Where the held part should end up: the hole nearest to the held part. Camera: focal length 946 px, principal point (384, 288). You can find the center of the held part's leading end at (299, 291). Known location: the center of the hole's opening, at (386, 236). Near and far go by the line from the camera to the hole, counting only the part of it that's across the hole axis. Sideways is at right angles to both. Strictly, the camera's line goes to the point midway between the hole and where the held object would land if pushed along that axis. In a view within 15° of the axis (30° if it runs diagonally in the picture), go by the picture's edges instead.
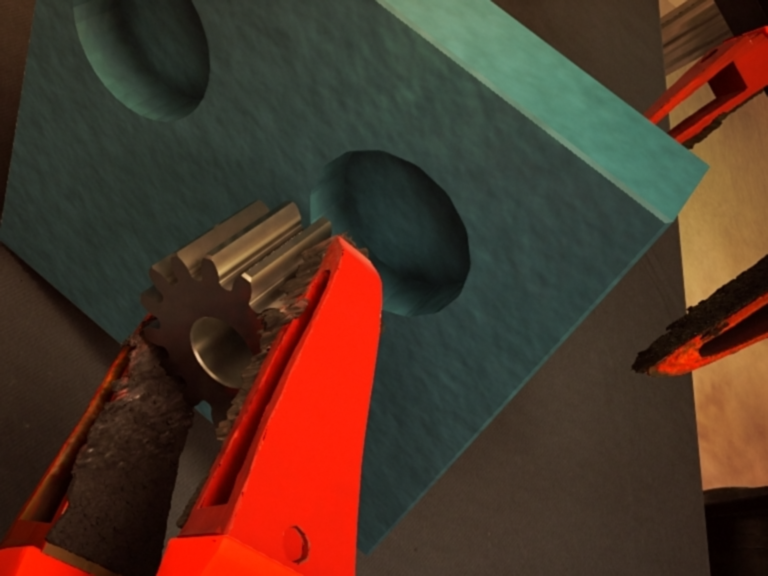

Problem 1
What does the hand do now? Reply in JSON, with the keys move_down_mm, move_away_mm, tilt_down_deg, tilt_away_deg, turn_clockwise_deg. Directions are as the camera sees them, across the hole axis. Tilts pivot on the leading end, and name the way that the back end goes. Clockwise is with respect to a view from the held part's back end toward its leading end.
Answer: {"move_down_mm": 3.4, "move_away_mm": -1.5, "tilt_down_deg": 2, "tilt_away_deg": 1, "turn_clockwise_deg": 0}
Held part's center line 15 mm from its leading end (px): (255, 326)
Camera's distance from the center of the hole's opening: 21.9 cm
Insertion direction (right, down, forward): [0.51, -0.49, 0.71]
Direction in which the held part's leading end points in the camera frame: [0.52, -0.46, 0.72]
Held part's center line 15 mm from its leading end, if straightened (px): (256, 328)
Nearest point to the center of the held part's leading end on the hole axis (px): (314, 300)
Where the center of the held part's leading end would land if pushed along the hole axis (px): (373, 228)
